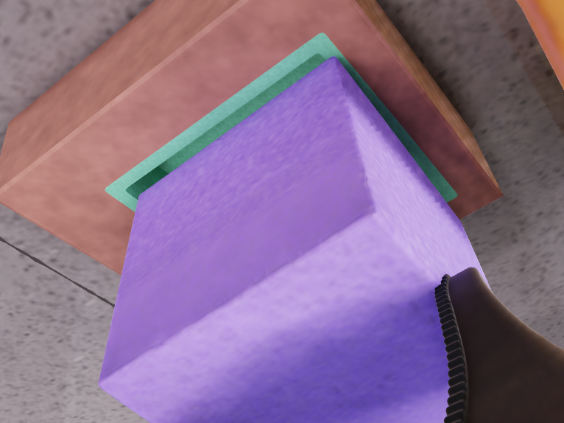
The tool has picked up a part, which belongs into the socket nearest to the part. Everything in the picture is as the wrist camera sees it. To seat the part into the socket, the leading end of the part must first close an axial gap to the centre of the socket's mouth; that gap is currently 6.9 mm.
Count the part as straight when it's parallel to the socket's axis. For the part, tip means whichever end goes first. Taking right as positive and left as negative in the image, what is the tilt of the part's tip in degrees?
2°

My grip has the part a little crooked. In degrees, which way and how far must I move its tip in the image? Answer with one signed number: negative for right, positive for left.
2°

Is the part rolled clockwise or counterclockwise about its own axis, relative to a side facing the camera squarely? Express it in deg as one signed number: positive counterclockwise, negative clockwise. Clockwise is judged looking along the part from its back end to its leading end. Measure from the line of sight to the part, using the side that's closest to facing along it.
30

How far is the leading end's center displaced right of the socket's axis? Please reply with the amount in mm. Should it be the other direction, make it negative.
2.9

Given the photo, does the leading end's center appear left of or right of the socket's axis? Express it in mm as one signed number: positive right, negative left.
2.9

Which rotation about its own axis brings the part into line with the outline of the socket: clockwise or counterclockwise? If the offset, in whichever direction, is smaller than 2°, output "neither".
neither

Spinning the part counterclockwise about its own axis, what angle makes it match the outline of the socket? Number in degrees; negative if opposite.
1

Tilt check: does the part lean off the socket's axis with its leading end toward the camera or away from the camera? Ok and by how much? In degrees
Away, 11°

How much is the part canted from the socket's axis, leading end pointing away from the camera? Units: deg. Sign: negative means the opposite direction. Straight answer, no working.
11

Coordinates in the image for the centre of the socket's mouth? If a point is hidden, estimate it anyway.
(289, 193)

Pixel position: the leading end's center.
(304, 208)

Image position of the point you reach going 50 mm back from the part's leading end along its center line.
(324, 357)

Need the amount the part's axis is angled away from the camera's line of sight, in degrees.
36°

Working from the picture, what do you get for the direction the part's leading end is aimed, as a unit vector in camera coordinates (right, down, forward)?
[-0.05, -0.58, 0.81]

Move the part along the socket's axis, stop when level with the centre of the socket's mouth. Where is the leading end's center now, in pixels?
(300, 189)

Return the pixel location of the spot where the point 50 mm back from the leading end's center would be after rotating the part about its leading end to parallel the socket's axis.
(340, 383)
